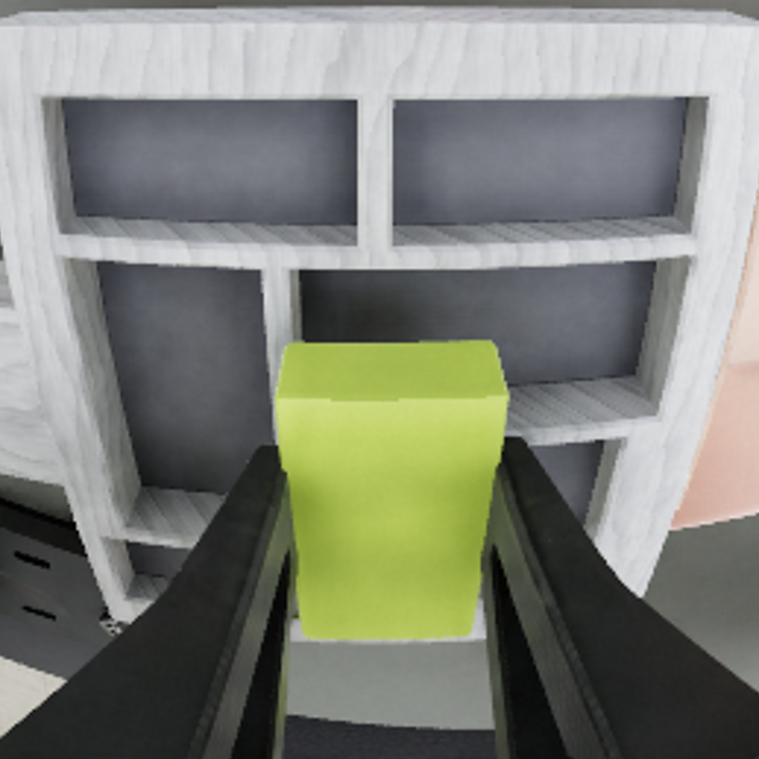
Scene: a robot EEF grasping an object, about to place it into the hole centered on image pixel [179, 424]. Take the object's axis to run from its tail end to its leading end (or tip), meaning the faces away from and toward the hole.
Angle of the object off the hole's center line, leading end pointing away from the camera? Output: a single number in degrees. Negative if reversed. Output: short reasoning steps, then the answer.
If it were straight, the object would be seen about 45° from end-on
It's seen about 47° from end-on
Its tail end leans 47 - 45 = 2° farther from the camera, so its leading end points closer to the camera
Answer: -2
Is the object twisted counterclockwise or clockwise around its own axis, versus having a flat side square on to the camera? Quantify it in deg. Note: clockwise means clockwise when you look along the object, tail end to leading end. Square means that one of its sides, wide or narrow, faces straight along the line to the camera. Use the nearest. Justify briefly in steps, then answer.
Across its leading end, its midline runs from (296, 482) to (479, 480)
Square to the camera, that would run from (296, 484) to (479, 479)
So it's rolled about 1° clockwise
Answer: 1° clockwise
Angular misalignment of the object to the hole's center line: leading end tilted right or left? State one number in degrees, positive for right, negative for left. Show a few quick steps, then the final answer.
Leading end at (388, 484)
10 mm back along its center line: (389, 530)
If it were straight, that would be at (389, 529)
The difference has a component of 0.5 px right
At about 6.81 px/mm, that's 0.5 / 6.81 = 0.1 mm
Its tail end leans asin(0.1 / 10) = 1° that way, so its leading end points left
Answer: -1
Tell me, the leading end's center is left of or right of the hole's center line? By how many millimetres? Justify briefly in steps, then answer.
Leading end at (388, 484), hole at (179, 424)
Gap along the axis ≈ 7.3 mm
Pushed straight in, it lands at (387, 454)
Its miss has a component of 211.7 px right
Scale that way ≈ 6.13 px/mm
Offset = 211.7 / 6.13 = 34.5 mm
Answer: 34.5 mm right
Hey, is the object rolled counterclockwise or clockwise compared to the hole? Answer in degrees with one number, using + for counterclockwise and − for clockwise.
1
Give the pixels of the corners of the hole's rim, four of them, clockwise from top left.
(57, 256), (264, 269), (286, 547), (120, 530)
